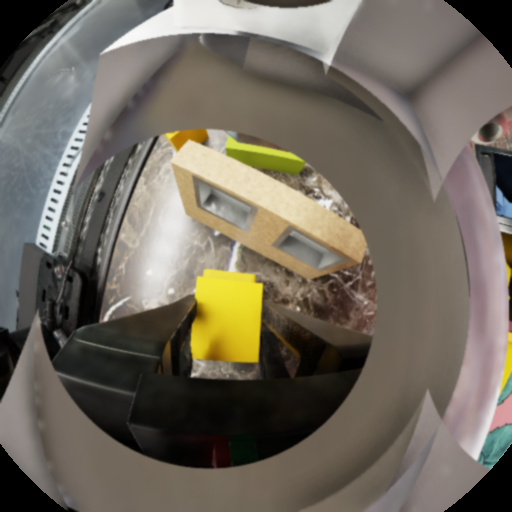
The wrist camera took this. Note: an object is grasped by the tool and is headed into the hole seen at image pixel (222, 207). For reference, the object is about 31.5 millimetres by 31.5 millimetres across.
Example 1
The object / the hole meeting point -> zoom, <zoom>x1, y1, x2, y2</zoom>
<zoom>130, 110, 370, 350</zoom>
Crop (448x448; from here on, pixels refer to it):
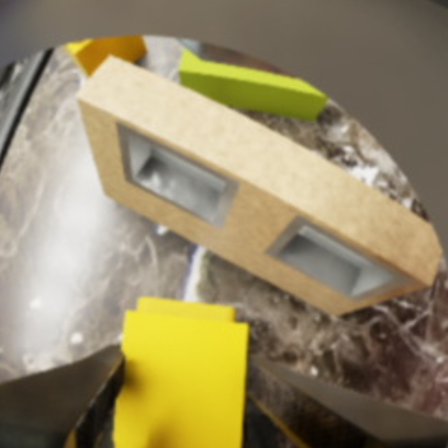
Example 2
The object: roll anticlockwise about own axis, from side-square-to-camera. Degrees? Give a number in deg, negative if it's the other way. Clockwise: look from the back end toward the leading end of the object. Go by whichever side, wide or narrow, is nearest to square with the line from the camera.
-5
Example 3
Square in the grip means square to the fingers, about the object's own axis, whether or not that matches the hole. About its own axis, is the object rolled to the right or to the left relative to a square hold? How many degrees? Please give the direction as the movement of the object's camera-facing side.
left, 1°
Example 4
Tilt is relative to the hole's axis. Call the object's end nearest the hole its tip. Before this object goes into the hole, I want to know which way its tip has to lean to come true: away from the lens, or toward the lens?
Toward the lens
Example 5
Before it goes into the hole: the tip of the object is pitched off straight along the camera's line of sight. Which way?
Away from the lens
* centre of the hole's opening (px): (173, 181)
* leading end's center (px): (183, 311)
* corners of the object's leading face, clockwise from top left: (137, 295), (238, 306), (219, 324), (138, 315)
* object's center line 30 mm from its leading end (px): (174, 415)
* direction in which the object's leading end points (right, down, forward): [0.06, -0.95, 0.32]
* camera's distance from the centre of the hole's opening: 13.2 cm
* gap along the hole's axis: 35.5 mm
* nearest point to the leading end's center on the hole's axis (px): (116, 276)
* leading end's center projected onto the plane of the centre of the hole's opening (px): (236, 212)
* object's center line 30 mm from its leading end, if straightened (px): (135, 403)
